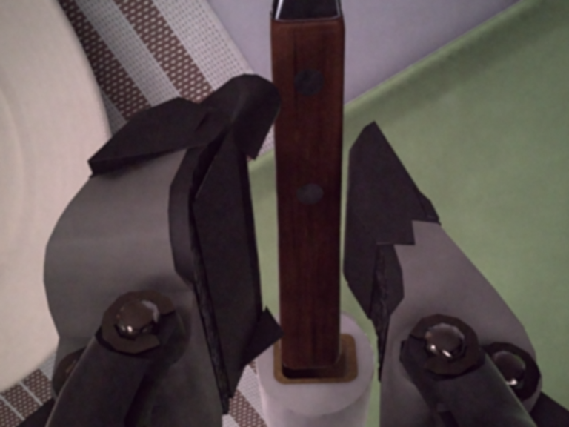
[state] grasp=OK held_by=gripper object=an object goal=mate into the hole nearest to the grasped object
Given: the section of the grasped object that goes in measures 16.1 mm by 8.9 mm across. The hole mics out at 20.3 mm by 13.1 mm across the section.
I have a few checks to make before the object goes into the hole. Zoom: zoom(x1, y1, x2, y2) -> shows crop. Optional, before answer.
zoom(250, 167, 510, 427)
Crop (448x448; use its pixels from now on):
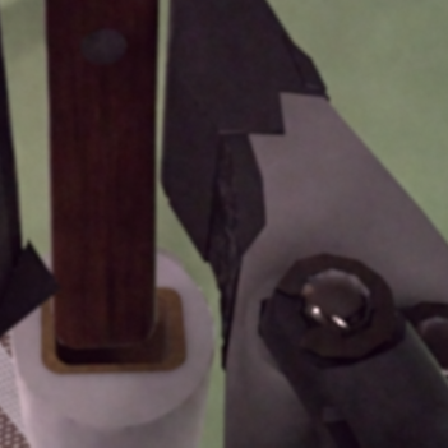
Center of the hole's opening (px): x=112, y=329
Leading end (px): x=103, y=327
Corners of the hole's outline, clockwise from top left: x=54, y=298, x=167, y=294, x=173, y=363, x=54, y=366
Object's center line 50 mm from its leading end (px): x=101, y=96
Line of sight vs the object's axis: 36°
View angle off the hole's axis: 27°
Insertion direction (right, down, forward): [0.04, 0.64, 0.77]
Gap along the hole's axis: 16.5 mm
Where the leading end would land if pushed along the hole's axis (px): x=104, y=373
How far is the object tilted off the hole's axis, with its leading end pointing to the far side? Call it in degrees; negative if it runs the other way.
-8
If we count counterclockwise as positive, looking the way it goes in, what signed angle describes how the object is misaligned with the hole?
3°
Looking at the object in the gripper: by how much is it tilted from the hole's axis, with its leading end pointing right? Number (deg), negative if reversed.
0
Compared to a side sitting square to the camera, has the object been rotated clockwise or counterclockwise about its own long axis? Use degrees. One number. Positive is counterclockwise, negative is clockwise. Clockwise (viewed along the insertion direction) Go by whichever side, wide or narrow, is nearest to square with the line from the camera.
+4
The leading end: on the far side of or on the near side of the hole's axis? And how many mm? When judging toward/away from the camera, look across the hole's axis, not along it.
Near side, 8.1 mm
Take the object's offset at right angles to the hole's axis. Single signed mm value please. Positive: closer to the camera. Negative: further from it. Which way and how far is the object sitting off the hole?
8.1
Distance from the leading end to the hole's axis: 8.3 mm
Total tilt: 8°
